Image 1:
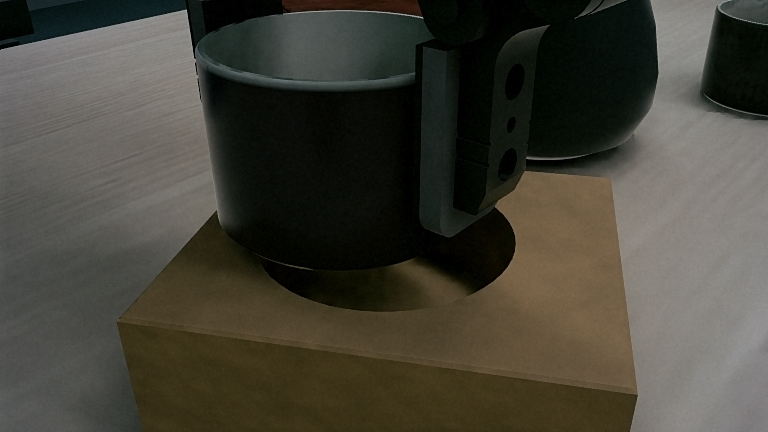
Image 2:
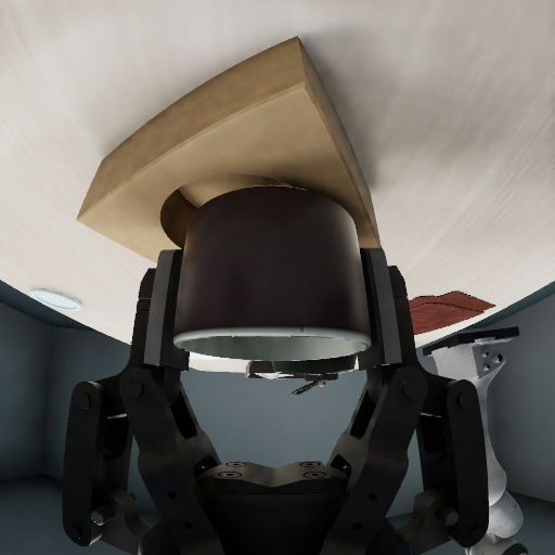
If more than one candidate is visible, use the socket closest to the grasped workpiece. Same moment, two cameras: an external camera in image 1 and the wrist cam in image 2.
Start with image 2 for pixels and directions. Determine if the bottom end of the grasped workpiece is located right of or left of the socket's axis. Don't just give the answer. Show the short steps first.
Leading end at (271, 234), socket at (241, 230)
Gap along the axis ≈ 2.9 mm
Pushed straight in, it lands at (271, 227)
Its miss has a component of 30.6 px right
Scale that way ≈ 2.8 px/mm
Offset = 30.6 / 2.8 = 10.9 mm
Final answer: right

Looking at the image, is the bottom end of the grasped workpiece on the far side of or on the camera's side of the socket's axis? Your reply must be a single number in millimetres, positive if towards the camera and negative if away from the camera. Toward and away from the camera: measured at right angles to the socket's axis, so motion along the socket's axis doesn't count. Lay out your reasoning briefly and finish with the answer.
Image 2: leading end at (271, 234), socket at (241, 230)
Image 1: leading end at (343, 211), socket at (385, 233)
Let g be the gap along the axis, d the offset away from image 2's camera, and s the offset to the right in image 2
s ≈ 10.9 mm
In image 2 it looks 0.4 mm out along the axis: 0.84 g + 0.54 d - 0.03 s = 0.4
In image 1 it looks -9.9 mm across the axis (right is positive): 0.72 d - 0.69 s = -9.9
Solving: g = 3.0 mm, d = -3.3 mm
Final answer: 3.3

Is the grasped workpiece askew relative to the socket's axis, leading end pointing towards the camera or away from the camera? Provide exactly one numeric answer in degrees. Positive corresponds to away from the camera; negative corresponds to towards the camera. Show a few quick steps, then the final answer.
If it were straight, the grasped workpiece would be seen about 58° from end-on
It's seen about 59° from end-on
Its rear end leans 59 - 58 = 1° away from the camera, so its leading end points towards the camera
Final answer: -1

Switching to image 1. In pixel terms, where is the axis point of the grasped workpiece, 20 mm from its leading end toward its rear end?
(341, 131)

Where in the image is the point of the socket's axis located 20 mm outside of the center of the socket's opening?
(384, 154)

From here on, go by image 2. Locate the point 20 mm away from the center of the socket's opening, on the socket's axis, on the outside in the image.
(237, 281)

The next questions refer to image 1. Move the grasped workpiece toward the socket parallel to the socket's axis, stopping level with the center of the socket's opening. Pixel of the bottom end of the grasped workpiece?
(343, 222)
